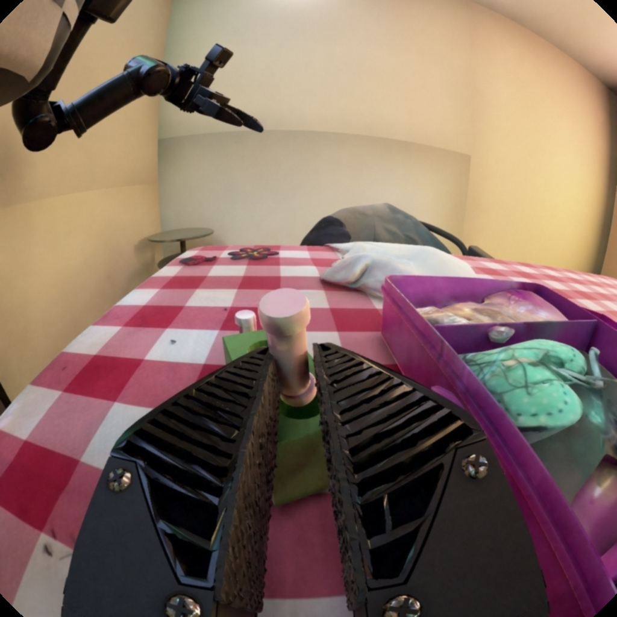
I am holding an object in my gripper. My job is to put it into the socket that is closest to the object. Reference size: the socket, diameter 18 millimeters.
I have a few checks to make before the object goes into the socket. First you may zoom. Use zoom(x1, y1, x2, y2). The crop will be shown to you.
zoom(130, 210, 370, 450)
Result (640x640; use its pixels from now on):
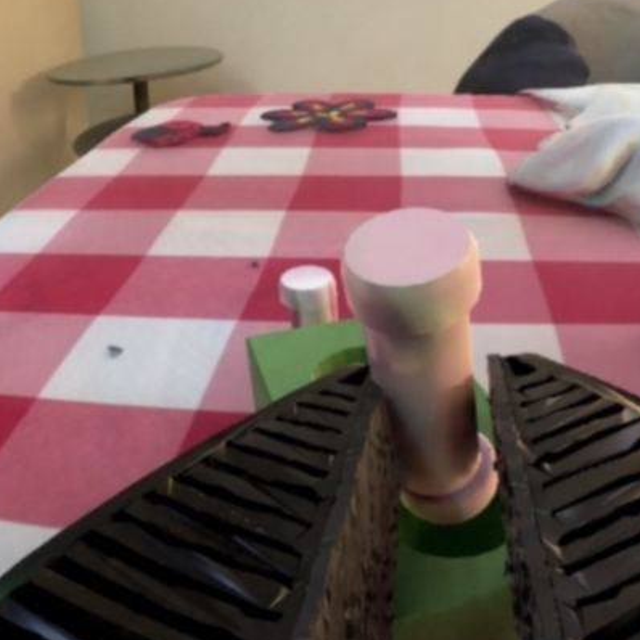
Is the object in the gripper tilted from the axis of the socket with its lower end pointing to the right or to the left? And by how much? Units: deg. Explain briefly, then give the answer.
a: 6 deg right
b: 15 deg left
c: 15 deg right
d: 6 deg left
Lower end at (448, 487)
30 mm back along its center line: (422, 317)
If it were straight, that would be at (453, 272)
The difference has a component of 28.3 px to the left
At about 9.83 px/mm, that's 28.3 / 9.83 = 2.9 mm
Its top leans asin(2.9 / 30) = 6° that way, so its lower end points to the right
Answer: a
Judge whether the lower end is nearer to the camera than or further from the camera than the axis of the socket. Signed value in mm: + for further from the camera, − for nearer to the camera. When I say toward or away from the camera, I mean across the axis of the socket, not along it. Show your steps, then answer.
Lower end at (448, 487), socket at (453, 507)
Gap along the axis ≈ 2.0 mm
Pushed straight in, it lands at (448, 498)
Its miss has a component of 8.2 px further from the camera
Scale that way ≈ 5.26 px/mm
Offset = 8.2 / 5.26 = 1.6 mm
Answer: 1.6
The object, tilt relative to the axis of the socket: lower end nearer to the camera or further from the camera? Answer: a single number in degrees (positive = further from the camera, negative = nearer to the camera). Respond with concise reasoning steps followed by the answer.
If it were straight, the object would be seen about 49° from end-on
It's seen about 34° from end-on
Its top leans 49 - 34 = 15° nearer to the camera, so its lower end points further from the camera
Answer: 15
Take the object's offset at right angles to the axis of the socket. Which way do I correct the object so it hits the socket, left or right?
right
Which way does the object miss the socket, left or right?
left
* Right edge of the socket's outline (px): (526, 508)
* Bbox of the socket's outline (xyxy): [382, 462, 525, 558]
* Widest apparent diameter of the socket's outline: 143 px
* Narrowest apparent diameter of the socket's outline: 95 px
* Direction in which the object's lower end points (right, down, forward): [0.06, 0.76, 0.64]
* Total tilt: 16 deg
